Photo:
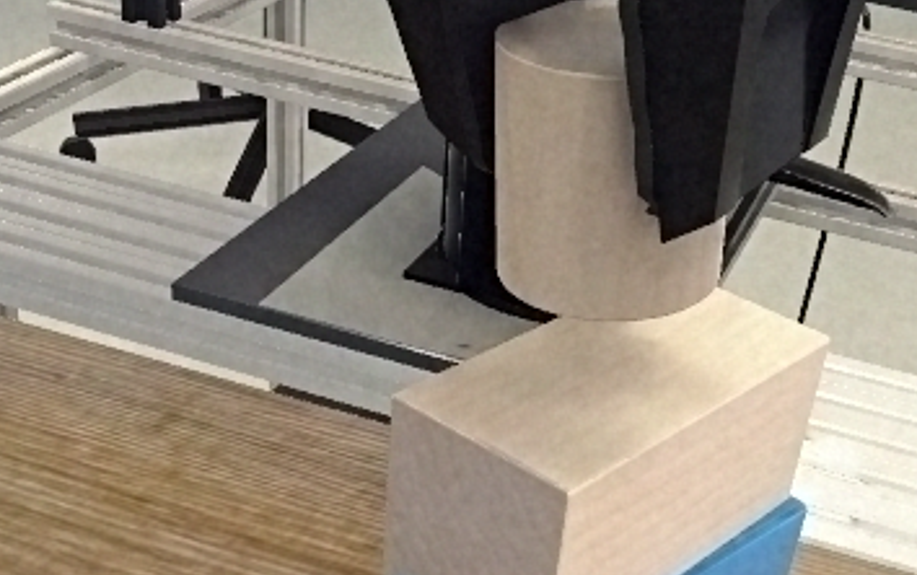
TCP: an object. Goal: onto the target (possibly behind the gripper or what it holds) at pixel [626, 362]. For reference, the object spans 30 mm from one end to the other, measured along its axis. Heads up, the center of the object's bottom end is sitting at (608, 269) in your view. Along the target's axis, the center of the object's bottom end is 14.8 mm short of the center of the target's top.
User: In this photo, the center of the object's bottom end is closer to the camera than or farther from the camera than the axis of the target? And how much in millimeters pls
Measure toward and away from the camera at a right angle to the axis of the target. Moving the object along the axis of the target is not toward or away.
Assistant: Closer, 3.2 mm

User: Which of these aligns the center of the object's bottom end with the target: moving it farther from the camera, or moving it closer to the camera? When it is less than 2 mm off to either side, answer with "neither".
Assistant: Farther

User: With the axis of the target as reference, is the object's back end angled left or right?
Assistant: Left

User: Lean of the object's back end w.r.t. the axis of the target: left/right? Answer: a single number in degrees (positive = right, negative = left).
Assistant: -5

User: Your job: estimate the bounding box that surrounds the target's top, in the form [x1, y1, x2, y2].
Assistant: [390, 262, 833, 495]

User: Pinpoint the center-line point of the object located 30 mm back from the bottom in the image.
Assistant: (618, 34)

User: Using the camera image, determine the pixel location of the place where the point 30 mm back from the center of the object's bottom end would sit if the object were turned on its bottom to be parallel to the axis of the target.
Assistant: (643, 35)

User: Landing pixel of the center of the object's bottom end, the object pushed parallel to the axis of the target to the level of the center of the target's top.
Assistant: (593, 369)
